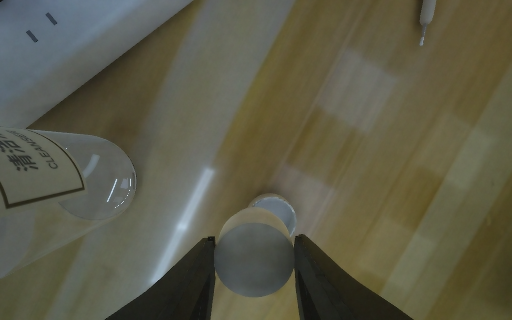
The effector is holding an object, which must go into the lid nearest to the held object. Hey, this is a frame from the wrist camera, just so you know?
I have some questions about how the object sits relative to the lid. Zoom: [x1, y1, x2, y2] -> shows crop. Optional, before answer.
[180, 160, 320, 300]
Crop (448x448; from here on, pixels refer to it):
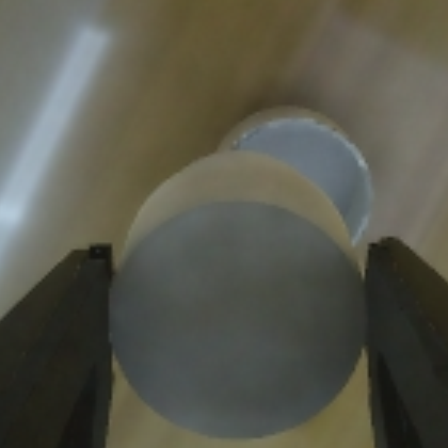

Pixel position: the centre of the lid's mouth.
[292, 199]

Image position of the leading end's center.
[239, 236]

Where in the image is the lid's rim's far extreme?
[311, 269]

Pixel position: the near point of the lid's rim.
[272, 127]

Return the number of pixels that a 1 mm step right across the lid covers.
4.9

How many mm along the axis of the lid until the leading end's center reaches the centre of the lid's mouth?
27.1 mm

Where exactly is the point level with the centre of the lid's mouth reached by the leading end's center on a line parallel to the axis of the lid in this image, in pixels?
[229, 178]

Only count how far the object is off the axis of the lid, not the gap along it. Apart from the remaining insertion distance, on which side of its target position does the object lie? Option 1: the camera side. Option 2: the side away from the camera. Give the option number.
1

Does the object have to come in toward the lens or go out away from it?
out

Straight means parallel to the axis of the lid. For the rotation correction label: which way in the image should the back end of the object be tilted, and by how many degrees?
Right, 5°
